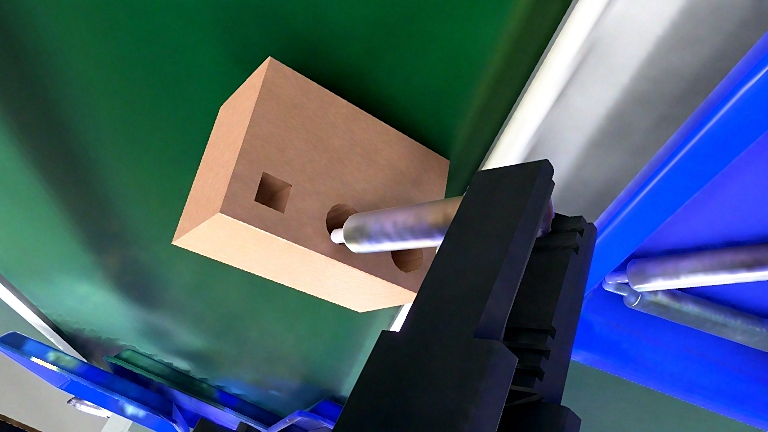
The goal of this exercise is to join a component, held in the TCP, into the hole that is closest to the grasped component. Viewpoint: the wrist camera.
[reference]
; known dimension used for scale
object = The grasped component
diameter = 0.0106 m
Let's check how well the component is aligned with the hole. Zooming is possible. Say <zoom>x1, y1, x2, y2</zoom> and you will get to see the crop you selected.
<zoom>260, 140, 440, 320</zoom>
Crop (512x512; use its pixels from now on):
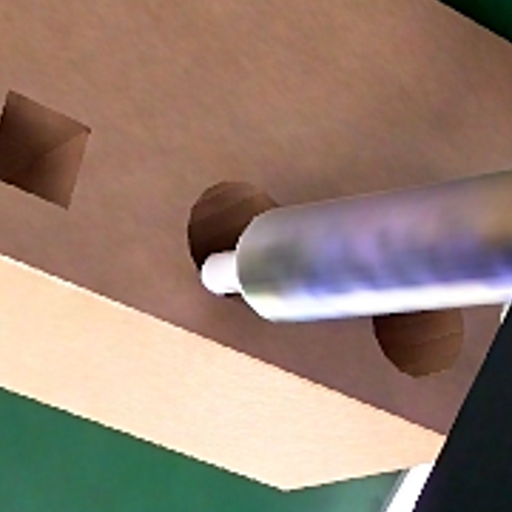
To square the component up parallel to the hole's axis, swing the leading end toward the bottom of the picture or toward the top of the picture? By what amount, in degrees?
down, 9°
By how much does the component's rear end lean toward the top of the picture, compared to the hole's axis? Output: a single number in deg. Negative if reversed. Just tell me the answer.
-9
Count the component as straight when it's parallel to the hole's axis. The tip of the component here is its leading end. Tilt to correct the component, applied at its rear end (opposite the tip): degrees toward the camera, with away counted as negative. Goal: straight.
4°
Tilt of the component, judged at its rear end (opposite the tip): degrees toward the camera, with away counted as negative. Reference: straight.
-4°
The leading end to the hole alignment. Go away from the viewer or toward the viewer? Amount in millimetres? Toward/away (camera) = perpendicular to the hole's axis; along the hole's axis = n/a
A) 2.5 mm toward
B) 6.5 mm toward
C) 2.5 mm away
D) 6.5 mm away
D
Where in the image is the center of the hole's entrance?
[241, 241]
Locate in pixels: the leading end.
[211, 274]
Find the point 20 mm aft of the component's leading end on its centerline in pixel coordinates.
[352, 256]
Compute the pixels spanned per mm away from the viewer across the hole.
8.0
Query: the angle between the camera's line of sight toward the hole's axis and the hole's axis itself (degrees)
36°
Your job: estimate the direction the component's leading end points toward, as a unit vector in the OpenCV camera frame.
[-0.69, 0.11, 0.71]
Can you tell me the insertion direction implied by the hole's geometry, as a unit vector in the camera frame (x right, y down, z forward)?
[-0.59, 0.24, 0.77]
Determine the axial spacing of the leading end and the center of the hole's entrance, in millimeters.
2.2 mm
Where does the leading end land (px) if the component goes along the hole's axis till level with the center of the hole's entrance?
[199, 279]
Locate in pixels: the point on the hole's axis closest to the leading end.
[253, 236]
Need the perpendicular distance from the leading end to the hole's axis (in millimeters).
6.8 mm
